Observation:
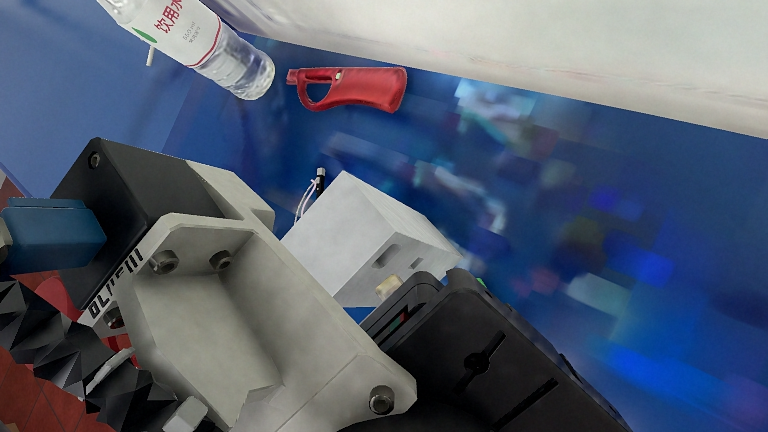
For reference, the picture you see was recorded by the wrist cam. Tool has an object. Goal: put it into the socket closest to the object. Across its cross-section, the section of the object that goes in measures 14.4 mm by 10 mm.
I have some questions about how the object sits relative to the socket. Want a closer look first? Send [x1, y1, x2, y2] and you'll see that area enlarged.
[320, 220, 420, 320]
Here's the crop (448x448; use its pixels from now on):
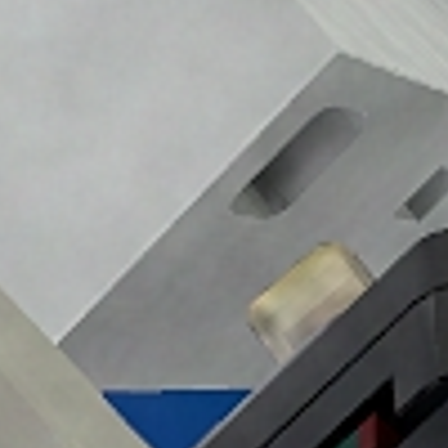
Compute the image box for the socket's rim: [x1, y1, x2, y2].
[220, 101, 376, 221]
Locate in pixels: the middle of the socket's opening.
[300, 163]
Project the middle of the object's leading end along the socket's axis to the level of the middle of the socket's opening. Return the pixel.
[239, 207]
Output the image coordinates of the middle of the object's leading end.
[293, 277]
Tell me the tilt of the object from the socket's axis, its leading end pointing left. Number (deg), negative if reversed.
-1
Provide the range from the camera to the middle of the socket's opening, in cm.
20.7 cm
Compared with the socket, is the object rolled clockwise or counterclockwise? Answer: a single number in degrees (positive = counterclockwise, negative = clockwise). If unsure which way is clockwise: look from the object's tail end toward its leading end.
-10
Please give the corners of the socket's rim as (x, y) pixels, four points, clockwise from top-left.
[326, 101], [376, 117], [275, 221], [220, 211]
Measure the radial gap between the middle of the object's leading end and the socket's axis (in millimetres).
9 mm
